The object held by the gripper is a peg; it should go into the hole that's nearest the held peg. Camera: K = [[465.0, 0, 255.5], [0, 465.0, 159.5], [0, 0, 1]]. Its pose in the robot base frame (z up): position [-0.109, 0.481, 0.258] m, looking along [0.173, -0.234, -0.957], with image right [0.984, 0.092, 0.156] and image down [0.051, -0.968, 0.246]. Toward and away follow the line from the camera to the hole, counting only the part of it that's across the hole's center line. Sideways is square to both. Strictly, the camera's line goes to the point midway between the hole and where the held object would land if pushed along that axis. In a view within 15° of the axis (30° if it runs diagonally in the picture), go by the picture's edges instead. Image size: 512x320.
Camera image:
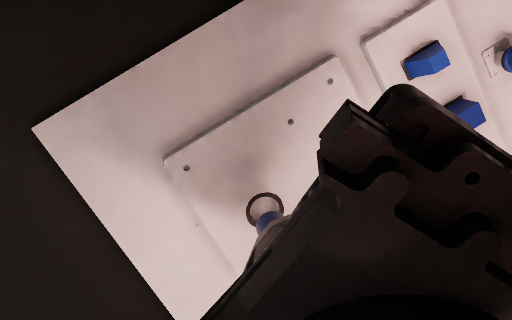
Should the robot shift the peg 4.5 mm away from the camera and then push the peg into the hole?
No. Swing the peg's rear end 4 deg away from the camera, pivoting on its leading end. Then make that move, and slide it straight in.
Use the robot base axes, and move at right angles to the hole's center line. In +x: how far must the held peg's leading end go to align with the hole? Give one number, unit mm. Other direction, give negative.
2.5
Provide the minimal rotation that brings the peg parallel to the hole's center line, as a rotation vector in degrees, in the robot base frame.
[4, 3, 0]
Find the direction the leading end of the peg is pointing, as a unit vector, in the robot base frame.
[0.04, -0.06, -1.00]
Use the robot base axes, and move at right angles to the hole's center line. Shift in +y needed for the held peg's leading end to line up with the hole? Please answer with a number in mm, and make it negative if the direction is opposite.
-3.7
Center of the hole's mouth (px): [264, 211]
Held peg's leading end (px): [272, 226]
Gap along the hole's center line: 31.8 mm
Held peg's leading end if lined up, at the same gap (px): [276, 233]
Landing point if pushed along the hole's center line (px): [261, 204]
